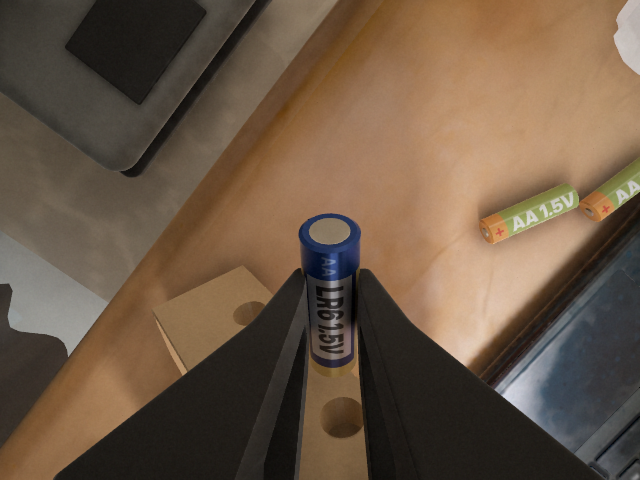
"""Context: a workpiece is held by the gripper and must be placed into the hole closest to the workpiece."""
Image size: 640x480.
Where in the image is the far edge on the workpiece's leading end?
[330, 339]
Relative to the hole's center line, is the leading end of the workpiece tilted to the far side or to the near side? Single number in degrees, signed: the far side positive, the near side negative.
+7.1
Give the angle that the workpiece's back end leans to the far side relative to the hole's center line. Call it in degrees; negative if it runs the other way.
-7.1
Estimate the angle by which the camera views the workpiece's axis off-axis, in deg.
34.3
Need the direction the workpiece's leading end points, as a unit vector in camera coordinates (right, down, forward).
[0.04, 0.76, 0.65]
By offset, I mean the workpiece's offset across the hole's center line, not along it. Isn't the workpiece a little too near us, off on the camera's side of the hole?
No
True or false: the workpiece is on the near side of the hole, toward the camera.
False
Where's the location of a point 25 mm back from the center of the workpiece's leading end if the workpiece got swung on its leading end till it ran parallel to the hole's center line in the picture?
[323, 296]
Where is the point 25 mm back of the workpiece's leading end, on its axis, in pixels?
[331, 303]
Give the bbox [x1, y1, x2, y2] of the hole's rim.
[319, 396, 365, 438]
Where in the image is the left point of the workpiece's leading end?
[309, 361]
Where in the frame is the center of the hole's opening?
[342, 416]
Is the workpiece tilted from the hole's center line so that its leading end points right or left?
Left
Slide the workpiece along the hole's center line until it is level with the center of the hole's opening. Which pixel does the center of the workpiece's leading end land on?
[340, 409]
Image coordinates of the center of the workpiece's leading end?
[333, 358]
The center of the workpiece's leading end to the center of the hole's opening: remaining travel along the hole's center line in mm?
25 mm
